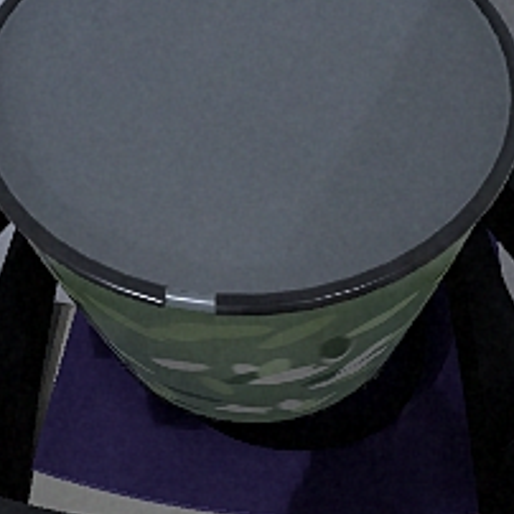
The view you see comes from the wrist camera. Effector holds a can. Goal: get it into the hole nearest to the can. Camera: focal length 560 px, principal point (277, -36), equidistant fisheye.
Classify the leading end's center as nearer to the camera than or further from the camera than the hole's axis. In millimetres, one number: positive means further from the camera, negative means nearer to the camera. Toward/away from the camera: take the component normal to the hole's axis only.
4.3
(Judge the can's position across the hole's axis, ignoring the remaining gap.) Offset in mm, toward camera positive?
-4.3 mm
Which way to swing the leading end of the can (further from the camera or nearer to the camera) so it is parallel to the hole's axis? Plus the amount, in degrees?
further, 0.7°
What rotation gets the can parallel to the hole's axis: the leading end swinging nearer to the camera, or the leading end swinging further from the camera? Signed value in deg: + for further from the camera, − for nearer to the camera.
0.7
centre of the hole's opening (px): (299, 302)
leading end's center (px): (252, 278)
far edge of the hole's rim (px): (300, 174)
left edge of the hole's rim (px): (141, 291)
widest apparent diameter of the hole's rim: 316 px
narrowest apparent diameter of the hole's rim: 272 px
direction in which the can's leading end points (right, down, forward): [-0.02, 0.82, 0.57]
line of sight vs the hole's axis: 20.1°
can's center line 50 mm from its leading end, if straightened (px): (246, 162)
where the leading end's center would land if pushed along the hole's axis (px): (253, 284)
